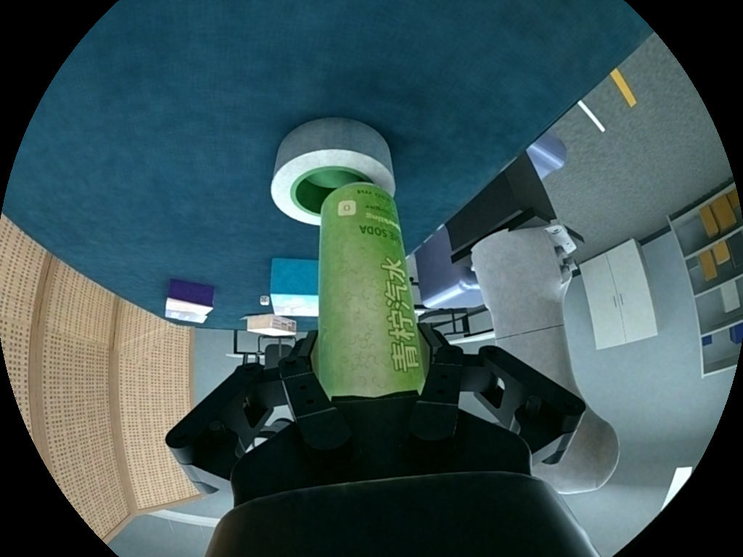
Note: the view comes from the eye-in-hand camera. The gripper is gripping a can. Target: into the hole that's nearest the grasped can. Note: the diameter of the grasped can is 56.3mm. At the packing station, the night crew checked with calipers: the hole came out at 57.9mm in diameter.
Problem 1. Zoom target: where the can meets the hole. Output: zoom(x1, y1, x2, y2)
zoom(190, 80, 590, 480)
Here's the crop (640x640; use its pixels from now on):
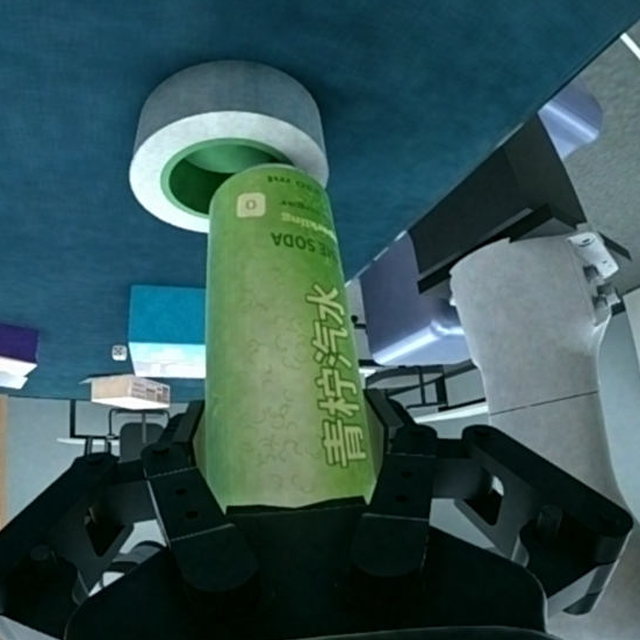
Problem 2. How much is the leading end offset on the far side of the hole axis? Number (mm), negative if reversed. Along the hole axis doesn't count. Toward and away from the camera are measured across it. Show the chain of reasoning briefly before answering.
Leading end at (269,201), hole at (228,184)
Gap along the axis ≈ 7.2 mm
Pushed straight in, it lands at (268,189)
Its miss has a component of 5.8 px away from the camera
Scale that way ≈ 1.22 px/mm
Offset = 5.8 / 1.22 = 4.8 mm
Final answer: 4.8
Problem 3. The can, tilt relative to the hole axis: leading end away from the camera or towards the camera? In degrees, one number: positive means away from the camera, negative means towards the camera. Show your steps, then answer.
If it were straight, the can would be seen about 55° from end-on
It's seen about 45° from end-on
Its tail end leans 55 - 45 = 10° towards the camera, so its leading end points away from the camera
Final answer: 10
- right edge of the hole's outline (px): (289,182)
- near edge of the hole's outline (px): (225,144)
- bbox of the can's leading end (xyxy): [216, 161, 320, 234]
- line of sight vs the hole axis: 53°
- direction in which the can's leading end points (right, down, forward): [-0.08, -0.88, 0.48]
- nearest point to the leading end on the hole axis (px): (228,196)
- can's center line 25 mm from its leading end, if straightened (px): (271,246)
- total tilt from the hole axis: 10°
